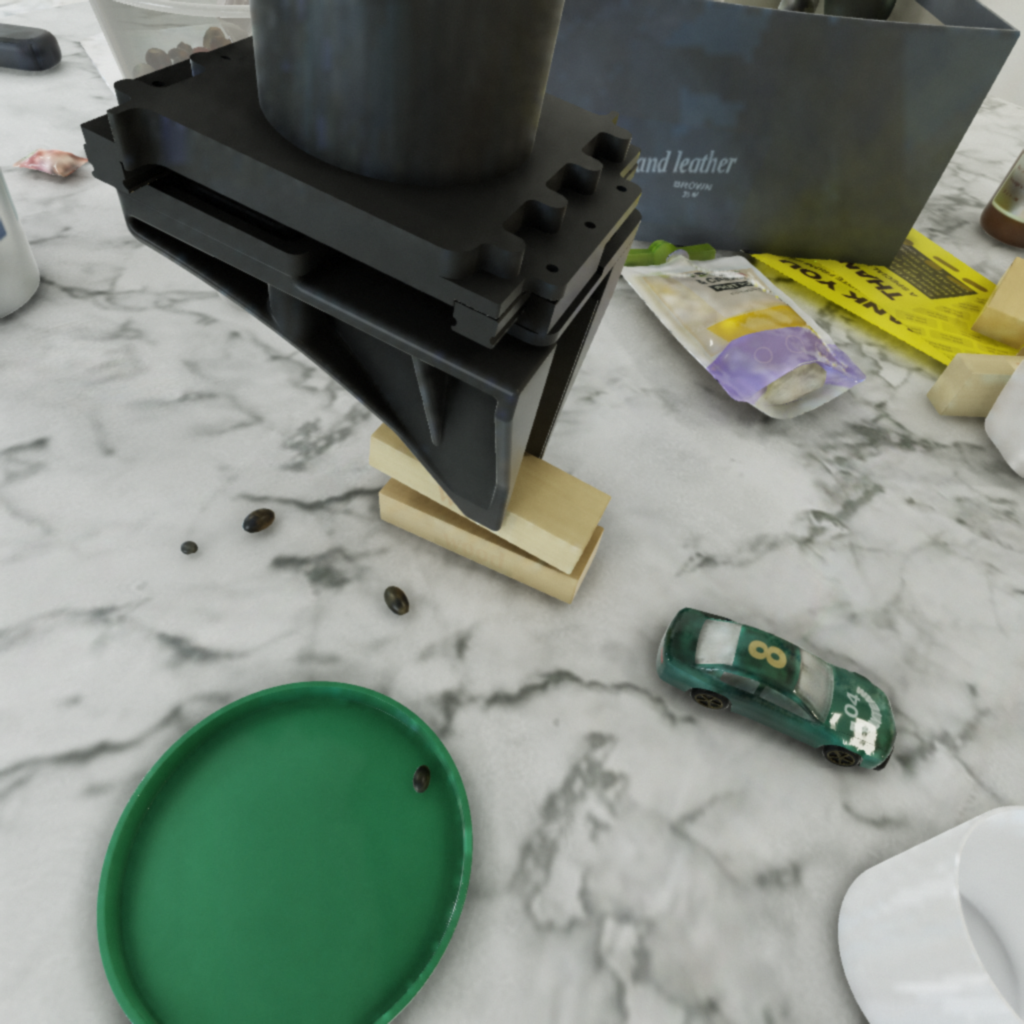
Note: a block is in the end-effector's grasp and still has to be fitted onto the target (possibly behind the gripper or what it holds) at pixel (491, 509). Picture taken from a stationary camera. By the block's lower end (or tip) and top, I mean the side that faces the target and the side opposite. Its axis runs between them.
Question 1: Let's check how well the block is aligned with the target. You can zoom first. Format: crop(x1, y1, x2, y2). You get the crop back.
crop(160, 290, 650, 780)
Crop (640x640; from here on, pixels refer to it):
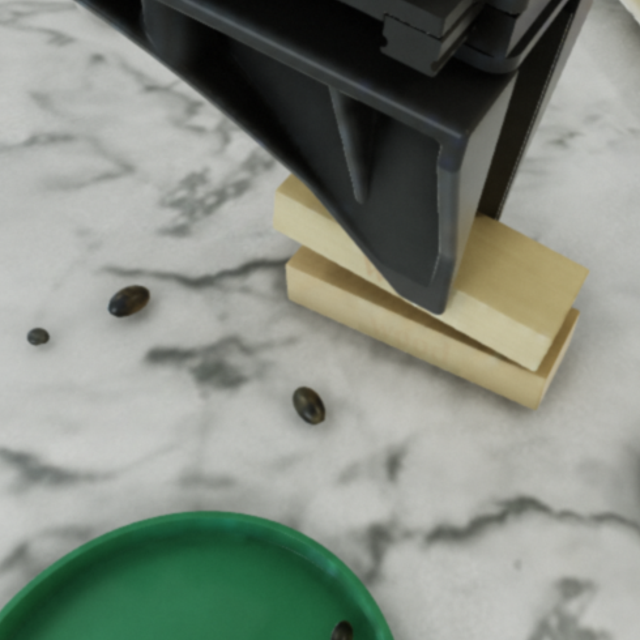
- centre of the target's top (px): [432, 287]
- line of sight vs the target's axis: 40°

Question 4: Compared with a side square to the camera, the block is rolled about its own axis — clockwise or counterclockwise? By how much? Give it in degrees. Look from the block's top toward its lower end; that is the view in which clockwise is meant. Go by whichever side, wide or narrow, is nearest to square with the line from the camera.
14° clockwise
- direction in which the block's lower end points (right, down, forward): [-0.21, 0.56, 0.80]

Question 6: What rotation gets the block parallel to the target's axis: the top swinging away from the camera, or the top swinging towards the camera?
away

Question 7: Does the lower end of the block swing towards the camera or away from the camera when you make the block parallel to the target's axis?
towards

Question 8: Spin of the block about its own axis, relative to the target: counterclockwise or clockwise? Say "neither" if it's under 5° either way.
neither
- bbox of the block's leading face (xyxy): [271, 169, 571, 373]
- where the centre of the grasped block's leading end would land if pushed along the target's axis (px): [422, 286]

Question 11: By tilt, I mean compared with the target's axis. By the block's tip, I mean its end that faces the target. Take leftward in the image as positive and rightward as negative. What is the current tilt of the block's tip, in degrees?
7°

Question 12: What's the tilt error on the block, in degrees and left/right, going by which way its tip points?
7° left
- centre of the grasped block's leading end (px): [424, 266]
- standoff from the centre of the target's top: 8.2 mm
